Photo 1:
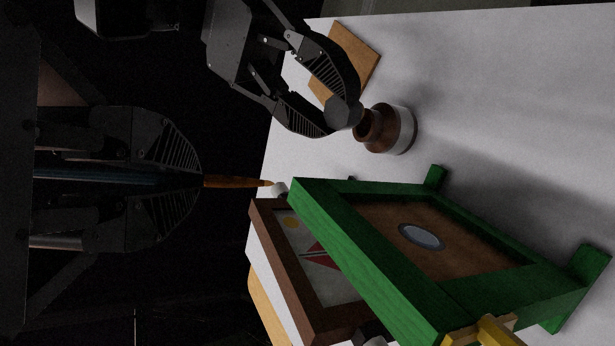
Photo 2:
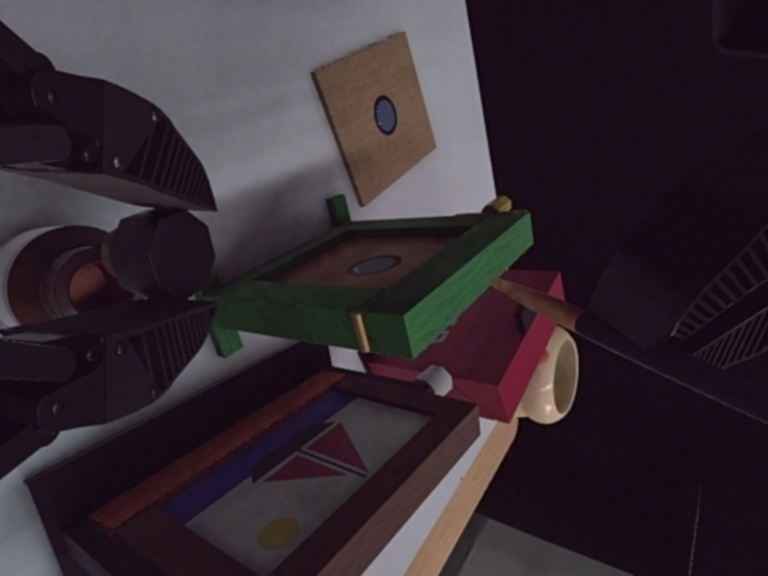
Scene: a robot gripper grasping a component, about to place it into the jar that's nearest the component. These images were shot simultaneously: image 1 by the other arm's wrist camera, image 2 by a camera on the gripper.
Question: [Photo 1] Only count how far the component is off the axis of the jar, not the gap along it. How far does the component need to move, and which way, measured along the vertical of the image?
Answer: 12.0 mm toward the bottom
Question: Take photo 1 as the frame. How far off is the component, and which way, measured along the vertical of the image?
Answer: 12.0 mm toward the top
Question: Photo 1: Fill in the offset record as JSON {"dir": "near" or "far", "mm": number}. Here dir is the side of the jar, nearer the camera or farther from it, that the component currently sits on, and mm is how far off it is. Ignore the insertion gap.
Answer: {"dir": "near", "mm": 7.8}
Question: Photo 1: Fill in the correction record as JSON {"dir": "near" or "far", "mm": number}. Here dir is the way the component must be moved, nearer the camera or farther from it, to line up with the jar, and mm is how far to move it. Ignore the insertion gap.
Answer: {"dir": "far", "mm": 7.8}
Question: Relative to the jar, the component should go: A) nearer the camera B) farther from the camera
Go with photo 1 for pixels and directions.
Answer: B
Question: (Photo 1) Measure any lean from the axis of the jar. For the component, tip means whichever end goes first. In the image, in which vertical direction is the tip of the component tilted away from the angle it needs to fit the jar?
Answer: Up
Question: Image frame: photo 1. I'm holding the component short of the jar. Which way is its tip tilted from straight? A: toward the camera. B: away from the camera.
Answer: B
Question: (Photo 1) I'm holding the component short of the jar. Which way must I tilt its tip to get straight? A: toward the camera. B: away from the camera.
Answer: A
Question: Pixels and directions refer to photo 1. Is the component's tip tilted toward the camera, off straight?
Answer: No.
